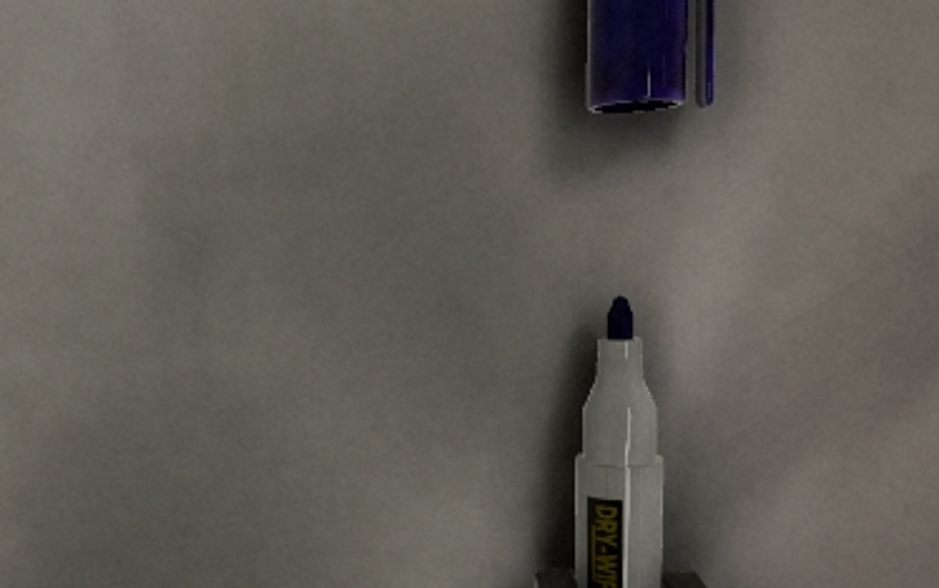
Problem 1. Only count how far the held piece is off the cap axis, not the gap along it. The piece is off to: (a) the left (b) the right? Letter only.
a
